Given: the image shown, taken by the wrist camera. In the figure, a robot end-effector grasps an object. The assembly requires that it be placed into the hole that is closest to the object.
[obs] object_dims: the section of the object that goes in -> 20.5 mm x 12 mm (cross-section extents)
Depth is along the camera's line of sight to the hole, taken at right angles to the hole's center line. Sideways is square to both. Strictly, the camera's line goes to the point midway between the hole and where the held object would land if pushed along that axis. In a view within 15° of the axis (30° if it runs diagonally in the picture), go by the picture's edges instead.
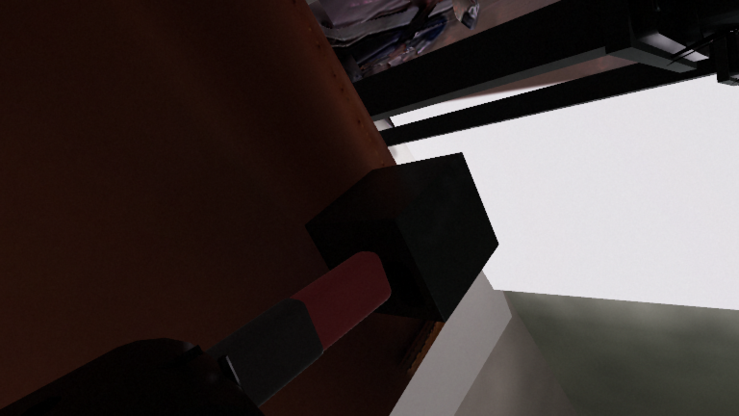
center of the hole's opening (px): (404, 284)
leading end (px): (378, 271)
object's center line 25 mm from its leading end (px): (330, 307)
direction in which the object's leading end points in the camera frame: [0.67, -0.41, 0.62]
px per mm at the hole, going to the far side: 1.5
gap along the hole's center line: 2.9 mm
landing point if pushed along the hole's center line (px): (383, 266)
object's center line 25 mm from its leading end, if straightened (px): (337, 316)

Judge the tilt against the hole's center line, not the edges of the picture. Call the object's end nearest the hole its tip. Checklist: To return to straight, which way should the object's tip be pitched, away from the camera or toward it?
The tip should be pitched 2° toward the camera.

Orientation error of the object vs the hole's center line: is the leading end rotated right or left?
right
